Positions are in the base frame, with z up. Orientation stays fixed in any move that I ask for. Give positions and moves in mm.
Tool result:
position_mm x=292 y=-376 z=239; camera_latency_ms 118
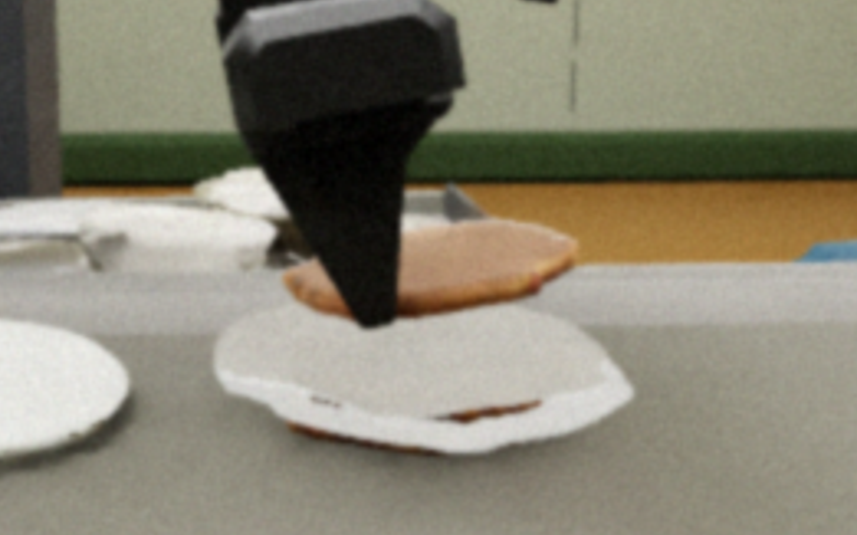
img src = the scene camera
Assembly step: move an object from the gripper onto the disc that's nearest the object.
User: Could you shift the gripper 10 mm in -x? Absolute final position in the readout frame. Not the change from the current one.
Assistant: x=282 y=-376 z=239
